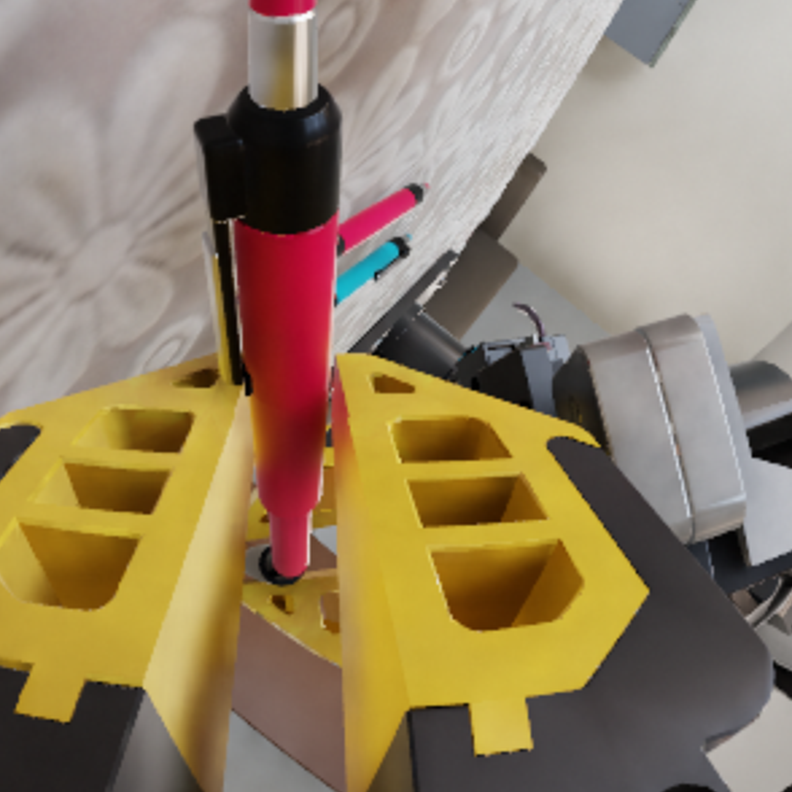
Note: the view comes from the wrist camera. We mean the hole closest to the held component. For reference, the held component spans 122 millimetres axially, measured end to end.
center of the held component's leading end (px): x=290, y=560
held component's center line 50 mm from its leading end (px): x=288, y=448
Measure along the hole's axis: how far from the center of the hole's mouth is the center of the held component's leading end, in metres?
Unclear when looking along the axis: roughly 0.0050 to 0.0210 m. A side view would settle it.
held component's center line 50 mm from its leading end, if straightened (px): x=359, y=561
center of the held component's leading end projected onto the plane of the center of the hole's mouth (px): x=284, y=560
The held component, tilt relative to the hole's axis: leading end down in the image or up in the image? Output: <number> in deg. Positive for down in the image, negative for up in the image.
20.3
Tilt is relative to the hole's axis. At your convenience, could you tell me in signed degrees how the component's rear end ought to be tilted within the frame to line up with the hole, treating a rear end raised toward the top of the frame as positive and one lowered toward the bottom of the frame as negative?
-20.3°
